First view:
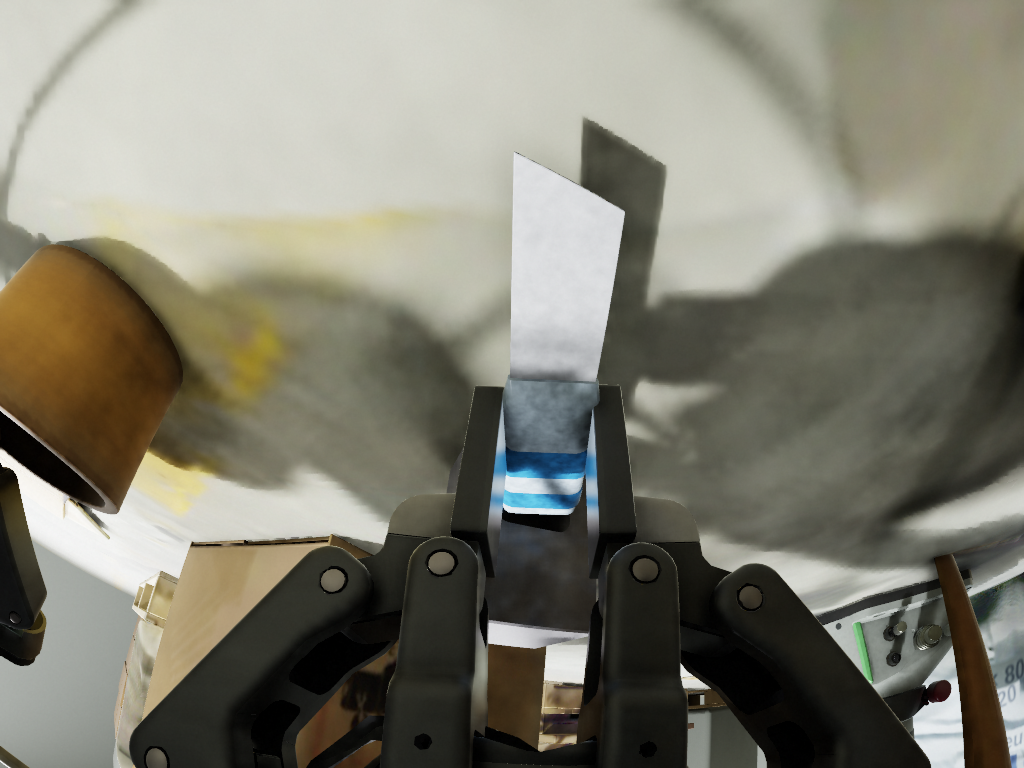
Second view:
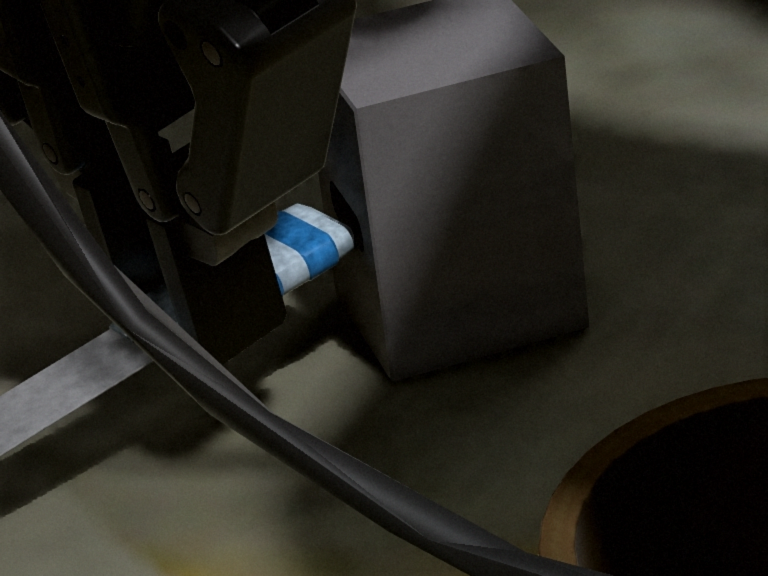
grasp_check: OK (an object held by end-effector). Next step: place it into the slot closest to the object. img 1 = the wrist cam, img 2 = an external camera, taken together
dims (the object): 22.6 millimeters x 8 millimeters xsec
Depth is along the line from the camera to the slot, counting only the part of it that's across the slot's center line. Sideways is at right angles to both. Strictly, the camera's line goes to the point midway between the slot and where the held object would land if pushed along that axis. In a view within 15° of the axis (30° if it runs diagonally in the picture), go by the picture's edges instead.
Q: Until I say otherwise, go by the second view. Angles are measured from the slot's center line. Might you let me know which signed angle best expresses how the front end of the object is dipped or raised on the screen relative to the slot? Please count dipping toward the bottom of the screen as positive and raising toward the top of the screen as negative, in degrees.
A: -15°
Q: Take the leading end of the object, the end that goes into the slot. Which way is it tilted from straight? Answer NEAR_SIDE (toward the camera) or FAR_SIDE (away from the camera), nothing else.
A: FAR_SIDE
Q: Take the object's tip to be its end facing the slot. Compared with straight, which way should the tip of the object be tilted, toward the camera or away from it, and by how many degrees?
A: Toward the camera, 15°
